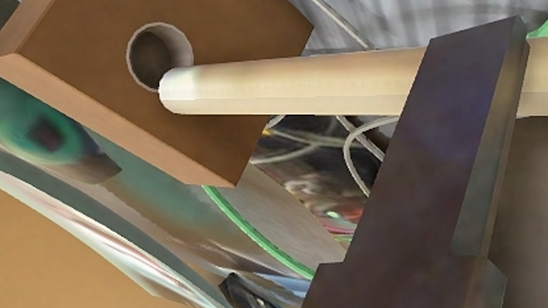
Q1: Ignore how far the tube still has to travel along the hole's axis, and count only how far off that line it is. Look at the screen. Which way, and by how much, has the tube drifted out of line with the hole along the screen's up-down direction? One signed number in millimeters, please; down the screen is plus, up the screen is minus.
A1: +11.1 mm
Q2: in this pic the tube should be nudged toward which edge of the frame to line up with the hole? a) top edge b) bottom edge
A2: a
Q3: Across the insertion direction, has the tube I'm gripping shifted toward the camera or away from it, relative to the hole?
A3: It has shifted away from the camera.
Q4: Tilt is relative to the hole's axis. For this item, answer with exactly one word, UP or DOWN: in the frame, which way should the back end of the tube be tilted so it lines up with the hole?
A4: UP
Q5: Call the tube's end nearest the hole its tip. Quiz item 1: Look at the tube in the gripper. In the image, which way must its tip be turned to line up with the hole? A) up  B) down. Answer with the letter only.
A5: B
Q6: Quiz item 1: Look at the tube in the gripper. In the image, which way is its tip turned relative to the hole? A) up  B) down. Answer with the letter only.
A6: A
